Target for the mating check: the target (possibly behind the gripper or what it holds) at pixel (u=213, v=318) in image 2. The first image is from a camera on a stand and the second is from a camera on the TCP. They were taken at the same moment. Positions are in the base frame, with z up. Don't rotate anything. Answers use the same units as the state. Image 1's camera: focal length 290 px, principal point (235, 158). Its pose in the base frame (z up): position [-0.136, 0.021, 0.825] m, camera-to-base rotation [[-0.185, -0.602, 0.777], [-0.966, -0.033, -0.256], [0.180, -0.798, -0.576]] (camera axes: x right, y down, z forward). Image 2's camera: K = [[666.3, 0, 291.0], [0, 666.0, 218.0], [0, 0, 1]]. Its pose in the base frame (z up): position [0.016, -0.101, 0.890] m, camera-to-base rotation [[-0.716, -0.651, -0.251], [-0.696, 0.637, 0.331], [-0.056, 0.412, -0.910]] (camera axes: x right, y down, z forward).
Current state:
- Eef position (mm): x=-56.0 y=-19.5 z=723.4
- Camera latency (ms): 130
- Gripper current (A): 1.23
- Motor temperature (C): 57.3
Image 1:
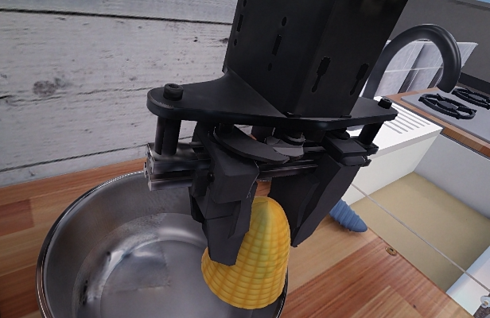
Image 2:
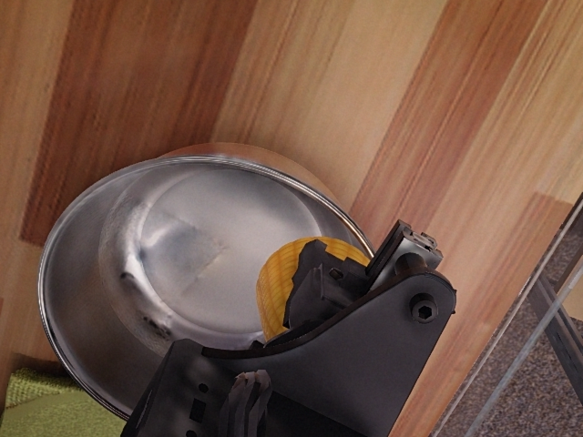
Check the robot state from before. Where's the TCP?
x=-56.0 y=-19.5 z=723.4

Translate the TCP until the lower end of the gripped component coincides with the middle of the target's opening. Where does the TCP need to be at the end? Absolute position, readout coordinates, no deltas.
x=-38.8 y=13.0 z=721.7
